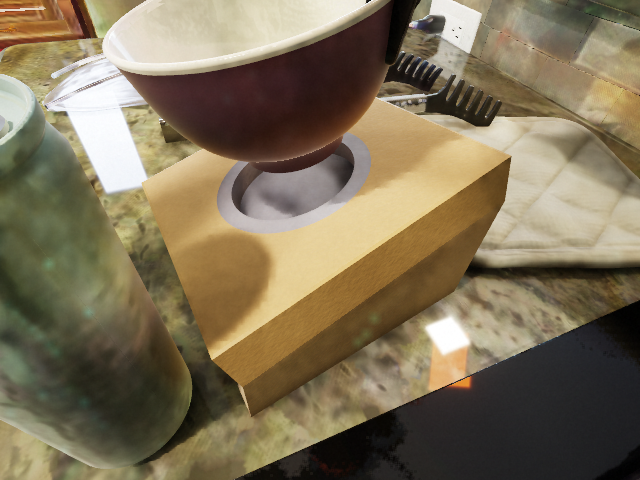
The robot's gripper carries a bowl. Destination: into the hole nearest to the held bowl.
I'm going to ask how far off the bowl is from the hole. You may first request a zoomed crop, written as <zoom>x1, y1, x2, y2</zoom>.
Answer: <zoom>130, 0, 520, 390</zoom>
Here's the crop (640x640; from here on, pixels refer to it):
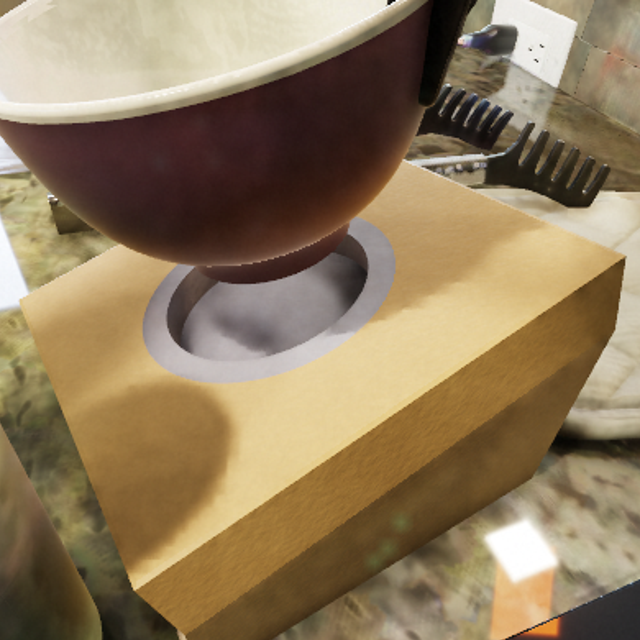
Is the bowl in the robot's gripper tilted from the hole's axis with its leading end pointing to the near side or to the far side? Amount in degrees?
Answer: 3° to the far side
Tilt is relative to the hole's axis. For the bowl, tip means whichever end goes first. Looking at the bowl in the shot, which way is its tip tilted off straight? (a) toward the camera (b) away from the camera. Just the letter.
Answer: b
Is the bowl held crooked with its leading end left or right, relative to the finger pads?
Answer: right
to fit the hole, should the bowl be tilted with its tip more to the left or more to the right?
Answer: right
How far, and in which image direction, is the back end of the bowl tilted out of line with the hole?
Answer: 3° to the right
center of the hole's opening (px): [264, 285]
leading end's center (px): [268, 229]
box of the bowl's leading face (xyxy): [187, 183, 350, 284]
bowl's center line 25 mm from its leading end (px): [246, 153]
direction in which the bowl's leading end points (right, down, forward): [0.19, 0.64, 0.75]
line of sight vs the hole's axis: 56°
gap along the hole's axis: 18.7 mm
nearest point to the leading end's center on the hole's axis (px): [245, 238]
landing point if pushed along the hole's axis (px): [285, 278]
